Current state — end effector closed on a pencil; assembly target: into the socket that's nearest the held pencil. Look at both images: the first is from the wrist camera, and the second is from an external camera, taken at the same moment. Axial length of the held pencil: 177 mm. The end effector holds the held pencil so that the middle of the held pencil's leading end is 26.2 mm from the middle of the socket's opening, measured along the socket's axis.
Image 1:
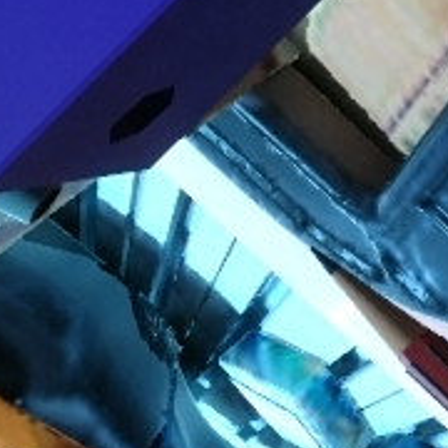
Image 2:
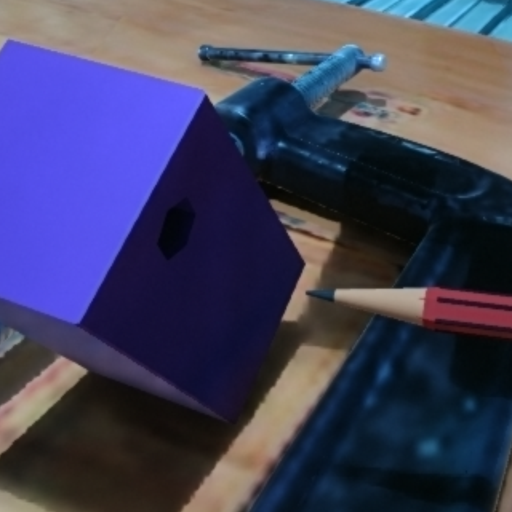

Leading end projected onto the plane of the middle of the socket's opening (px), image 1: [159, 109]
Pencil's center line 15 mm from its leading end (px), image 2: [394, 303]
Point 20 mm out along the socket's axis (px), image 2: [279, 260]
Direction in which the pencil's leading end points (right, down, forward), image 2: [-0.99, -0.10, 0.12]

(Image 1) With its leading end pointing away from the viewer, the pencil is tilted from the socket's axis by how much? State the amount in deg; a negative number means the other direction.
12

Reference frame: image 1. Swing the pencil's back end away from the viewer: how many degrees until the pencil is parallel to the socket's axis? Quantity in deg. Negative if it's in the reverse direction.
12
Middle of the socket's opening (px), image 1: [142, 115]

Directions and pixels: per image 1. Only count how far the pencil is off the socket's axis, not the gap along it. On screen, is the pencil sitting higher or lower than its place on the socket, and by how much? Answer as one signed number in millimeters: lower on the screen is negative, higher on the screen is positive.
+2.0 mm
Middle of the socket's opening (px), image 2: [177, 228]
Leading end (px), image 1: [311, 247]

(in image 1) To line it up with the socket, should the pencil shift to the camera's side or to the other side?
the camera's side

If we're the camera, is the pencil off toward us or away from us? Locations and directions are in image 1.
away from us
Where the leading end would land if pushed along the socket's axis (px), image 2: [169, 248]
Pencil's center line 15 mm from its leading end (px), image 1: [388, 320]
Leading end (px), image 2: [305, 292]
